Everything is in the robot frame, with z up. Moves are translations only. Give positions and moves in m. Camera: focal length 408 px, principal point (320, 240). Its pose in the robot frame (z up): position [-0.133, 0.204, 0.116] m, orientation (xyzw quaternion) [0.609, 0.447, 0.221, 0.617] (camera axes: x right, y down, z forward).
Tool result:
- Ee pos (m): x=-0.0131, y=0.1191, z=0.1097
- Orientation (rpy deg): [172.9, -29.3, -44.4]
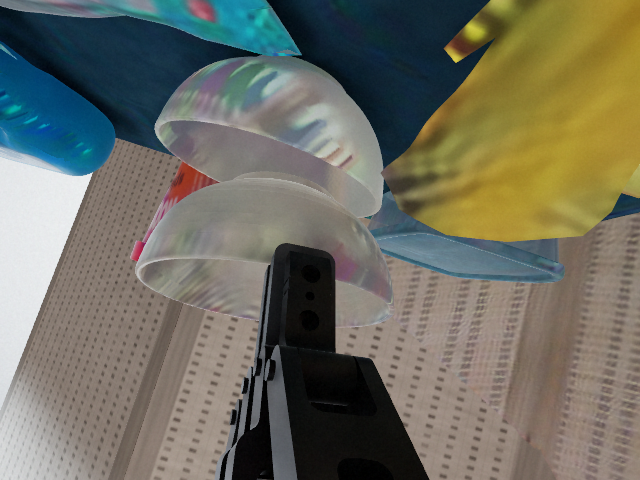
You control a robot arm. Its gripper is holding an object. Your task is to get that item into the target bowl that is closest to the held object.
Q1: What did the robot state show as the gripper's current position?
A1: x=-0.0131, y=0.1191, z=0.1097
